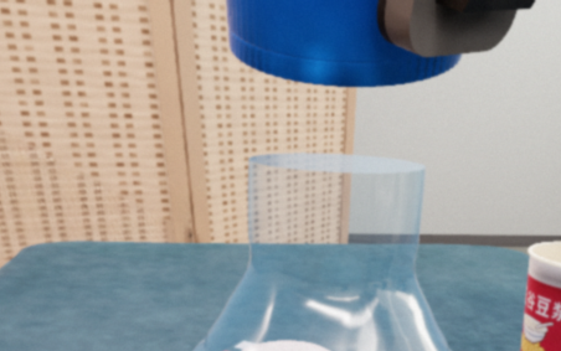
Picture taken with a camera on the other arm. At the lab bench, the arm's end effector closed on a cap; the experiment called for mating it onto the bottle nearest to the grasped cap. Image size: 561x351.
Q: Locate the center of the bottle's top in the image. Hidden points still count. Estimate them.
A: (337, 161)
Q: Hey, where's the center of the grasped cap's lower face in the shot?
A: (345, 45)
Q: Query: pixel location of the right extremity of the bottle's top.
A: (426, 164)
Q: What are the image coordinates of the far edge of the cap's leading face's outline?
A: (347, 13)
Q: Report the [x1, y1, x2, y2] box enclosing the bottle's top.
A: [248, 151, 426, 173]
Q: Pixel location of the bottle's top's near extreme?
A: (336, 172)
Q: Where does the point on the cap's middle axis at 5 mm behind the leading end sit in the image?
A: (347, 12)
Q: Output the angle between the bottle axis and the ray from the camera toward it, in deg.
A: 84
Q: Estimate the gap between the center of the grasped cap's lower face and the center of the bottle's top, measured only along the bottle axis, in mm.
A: 19.0
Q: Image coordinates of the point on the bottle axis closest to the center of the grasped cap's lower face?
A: (342, 45)
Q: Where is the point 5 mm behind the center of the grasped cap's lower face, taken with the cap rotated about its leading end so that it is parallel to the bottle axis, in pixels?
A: (347, 12)
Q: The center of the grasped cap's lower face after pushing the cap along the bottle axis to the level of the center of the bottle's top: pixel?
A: (339, 161)
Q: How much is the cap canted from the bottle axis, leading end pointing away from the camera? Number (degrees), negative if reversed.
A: 19
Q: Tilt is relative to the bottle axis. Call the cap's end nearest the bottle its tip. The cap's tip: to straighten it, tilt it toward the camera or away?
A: Toward, by 19°.
